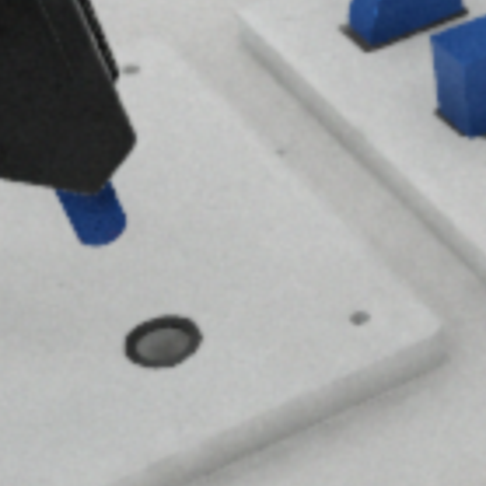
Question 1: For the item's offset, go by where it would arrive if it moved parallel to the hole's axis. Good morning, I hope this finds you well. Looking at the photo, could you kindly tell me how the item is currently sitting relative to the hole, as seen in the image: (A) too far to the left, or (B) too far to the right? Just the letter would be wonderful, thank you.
A
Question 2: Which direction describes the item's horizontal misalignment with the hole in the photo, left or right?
Left
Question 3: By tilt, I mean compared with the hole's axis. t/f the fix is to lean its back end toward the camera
false
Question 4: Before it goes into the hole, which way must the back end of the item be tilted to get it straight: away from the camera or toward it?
The back end must be tilted 10° away from the camera.
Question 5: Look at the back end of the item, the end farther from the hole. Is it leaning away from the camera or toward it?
Toward it
